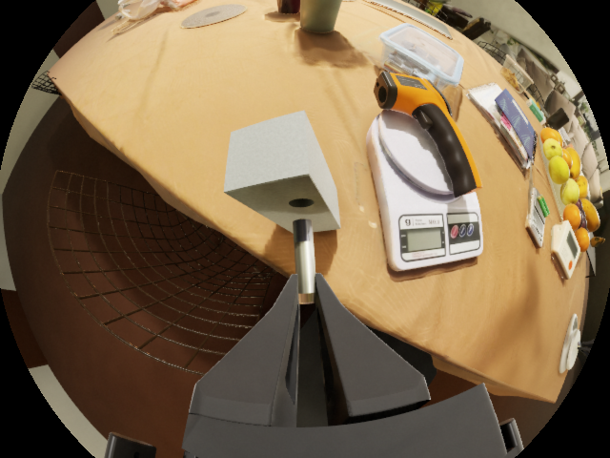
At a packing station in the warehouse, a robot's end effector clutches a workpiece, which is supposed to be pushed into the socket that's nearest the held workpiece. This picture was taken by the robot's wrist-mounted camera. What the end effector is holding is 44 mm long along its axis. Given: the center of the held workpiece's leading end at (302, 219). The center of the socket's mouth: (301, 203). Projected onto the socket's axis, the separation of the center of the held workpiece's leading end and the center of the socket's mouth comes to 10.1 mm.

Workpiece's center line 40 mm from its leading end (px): (307, 294)
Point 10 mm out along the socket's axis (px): (302, 220)
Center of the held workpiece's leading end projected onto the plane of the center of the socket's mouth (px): (301, 201)
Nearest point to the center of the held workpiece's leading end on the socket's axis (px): (302, 220)
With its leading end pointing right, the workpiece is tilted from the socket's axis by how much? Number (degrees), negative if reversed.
-0.6
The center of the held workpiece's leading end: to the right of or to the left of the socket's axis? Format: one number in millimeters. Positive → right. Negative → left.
0.0
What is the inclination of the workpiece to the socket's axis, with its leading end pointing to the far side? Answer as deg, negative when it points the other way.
-2.1
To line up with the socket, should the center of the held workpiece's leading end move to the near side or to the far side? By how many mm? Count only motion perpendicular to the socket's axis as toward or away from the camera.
Far side, 2.8 mm
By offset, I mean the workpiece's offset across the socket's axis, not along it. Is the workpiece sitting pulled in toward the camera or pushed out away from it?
Pulled in toward the camera, 2.8 mm.
